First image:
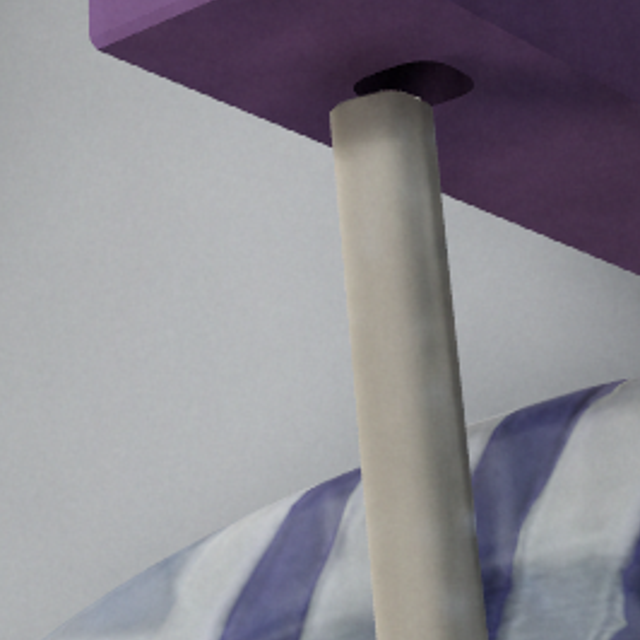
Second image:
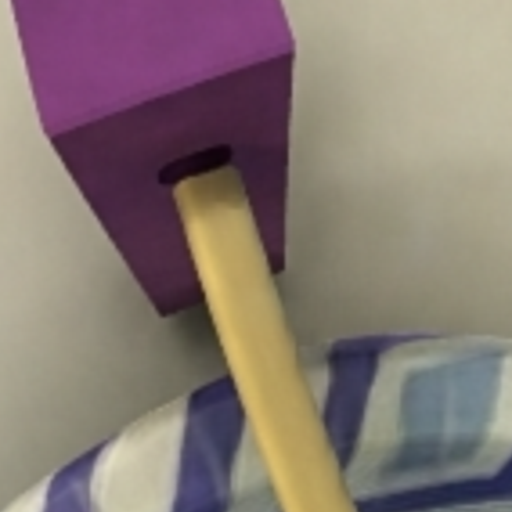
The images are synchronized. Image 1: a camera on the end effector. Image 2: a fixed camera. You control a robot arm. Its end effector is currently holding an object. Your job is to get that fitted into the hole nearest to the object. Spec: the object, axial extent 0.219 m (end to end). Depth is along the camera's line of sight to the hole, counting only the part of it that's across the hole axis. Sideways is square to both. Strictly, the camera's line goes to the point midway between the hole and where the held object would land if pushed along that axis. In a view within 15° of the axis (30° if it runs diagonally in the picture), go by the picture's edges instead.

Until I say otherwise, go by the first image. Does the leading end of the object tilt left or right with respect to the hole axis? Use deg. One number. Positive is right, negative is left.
-1
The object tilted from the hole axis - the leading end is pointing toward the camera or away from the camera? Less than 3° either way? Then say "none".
Toward
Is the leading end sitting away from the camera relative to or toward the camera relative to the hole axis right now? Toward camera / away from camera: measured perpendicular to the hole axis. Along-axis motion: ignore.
Toward
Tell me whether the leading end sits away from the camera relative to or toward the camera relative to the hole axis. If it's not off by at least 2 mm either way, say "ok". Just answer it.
Toward
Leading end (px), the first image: x=380, y=106
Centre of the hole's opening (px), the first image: x=414, y=86
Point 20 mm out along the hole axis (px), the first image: x=444, y=432
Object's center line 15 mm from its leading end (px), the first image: x=406, y=375
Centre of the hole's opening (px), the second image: x=195, y=165
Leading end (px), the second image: x=205, y=178
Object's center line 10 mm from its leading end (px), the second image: x=246, y=308
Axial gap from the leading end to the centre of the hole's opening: 2.4 mm
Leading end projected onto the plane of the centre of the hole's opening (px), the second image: x=195, y=149
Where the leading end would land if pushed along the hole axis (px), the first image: x=377, y=65
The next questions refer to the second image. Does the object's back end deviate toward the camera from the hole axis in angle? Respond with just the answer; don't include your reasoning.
No
